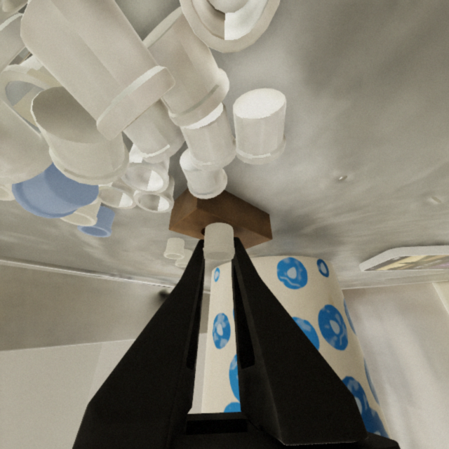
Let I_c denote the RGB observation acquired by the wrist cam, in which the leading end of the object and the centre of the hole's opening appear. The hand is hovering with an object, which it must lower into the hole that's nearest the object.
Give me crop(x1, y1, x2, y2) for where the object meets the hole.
crop(180, 180, 280, 280)
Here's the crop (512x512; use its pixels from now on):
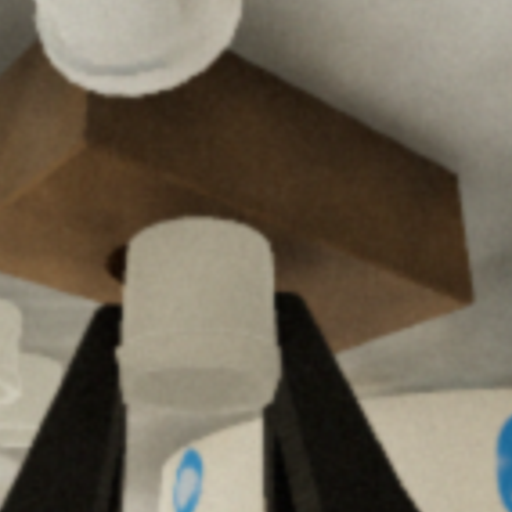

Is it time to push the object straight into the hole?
Not yet. Move the object 2.6 mm to the left and 9.0 mm further from the camera. Then slide it straight in.

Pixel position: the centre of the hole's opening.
(177, 268)

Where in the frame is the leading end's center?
(199, 249)

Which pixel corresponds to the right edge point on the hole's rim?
(249, 269)

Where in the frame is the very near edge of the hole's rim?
(177, 235)

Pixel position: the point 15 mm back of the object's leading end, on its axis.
(198, 373)

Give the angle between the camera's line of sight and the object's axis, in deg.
64 deg

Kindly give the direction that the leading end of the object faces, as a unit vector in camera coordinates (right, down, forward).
[-0.01, -0.88, 0.47]

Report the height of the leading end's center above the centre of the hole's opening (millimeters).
1.8 mm

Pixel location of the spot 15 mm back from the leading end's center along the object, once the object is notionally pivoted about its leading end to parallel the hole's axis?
(197, 373)

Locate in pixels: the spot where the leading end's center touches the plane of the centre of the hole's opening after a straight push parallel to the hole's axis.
(199, 235)
